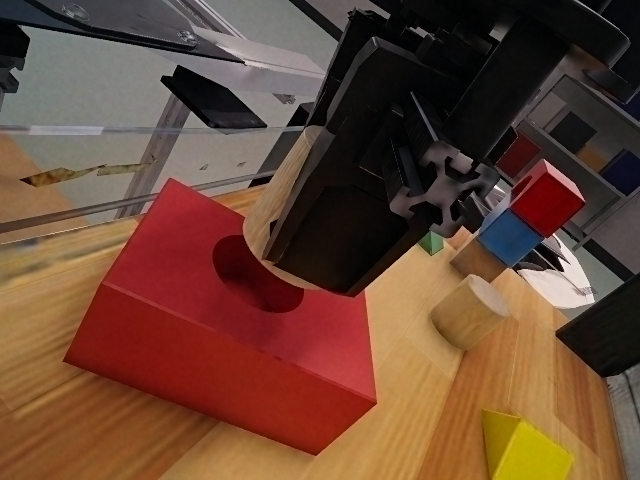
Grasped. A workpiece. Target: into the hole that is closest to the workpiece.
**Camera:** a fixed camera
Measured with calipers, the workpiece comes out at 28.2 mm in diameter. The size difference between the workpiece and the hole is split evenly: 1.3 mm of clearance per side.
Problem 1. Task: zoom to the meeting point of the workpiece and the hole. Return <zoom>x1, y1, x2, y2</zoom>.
<zoom>150, 180, 430, 460</zoom>
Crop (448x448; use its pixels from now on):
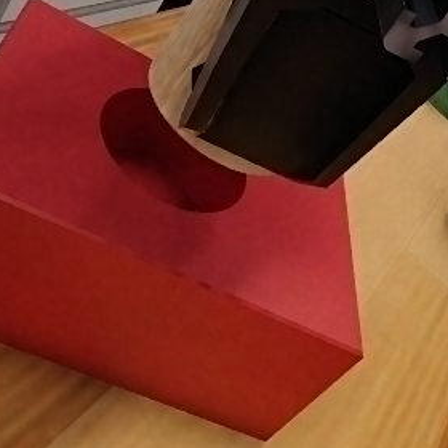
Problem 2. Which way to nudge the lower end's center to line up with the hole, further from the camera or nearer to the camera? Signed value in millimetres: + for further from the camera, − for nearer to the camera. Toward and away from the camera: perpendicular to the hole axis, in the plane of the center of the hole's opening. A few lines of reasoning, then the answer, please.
Lower end at x=223, y=110, hole at x=176, y=146
Gap along the axis ≈ 18.0 mm
Pushed straight in, it lands at x=171, y=180
Its miss has a component of 30.5 px nearer to the camera
Scale that way ≈ 3.36 px/mm
Offset = 30.5 / 3.36 = 9.1 mm
Answer: 9.1
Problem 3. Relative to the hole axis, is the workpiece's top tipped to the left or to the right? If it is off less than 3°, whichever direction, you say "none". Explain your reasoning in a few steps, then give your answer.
Lower end at x=223, y=110
10 mm back along its center line: x=256, y=67
If it were straight, that would be at x=256, y=67
The difference has a component of 0.5 px to the right
At about 6.34 px/mm, that's 0.5 / 6.34 = 0.1 mm
Its top leans asin(0.1 / 10) = 1° that way, so its lower end points to the left
Answer: none
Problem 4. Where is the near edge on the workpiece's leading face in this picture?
x=195, y=151
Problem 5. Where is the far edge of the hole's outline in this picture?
x=203, y=111
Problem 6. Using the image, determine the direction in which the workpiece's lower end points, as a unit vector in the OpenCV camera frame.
[-0.55, 0.69, 0.46]
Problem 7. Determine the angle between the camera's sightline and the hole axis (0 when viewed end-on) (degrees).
54
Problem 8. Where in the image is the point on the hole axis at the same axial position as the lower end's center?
x=226, y=78
